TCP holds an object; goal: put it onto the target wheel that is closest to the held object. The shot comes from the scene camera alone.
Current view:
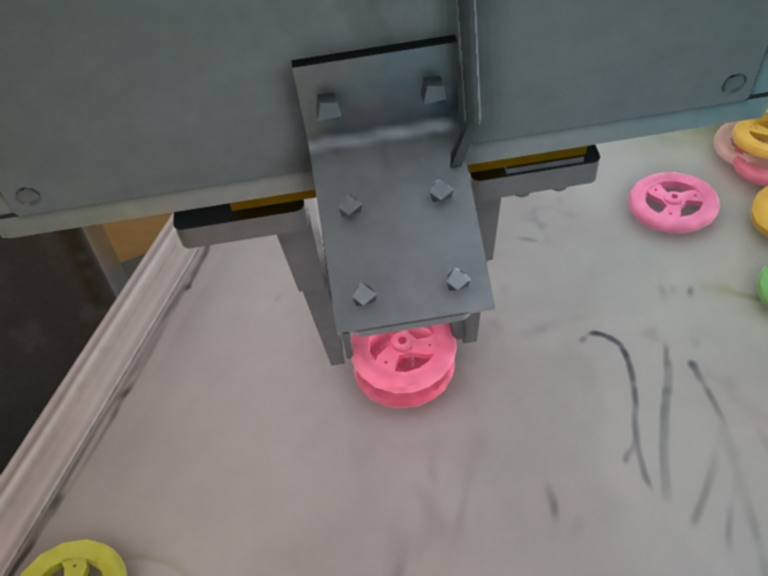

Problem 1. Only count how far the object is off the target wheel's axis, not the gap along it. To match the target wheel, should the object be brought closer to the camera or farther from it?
Farther
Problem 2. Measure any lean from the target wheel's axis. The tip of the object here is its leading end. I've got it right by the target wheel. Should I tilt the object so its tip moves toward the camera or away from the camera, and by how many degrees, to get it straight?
Tip toward the camera, 8°
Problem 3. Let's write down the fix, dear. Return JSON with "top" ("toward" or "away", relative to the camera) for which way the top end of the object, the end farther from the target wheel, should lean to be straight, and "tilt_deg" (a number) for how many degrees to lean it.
{"top": "away", "tilt_deg": 8}
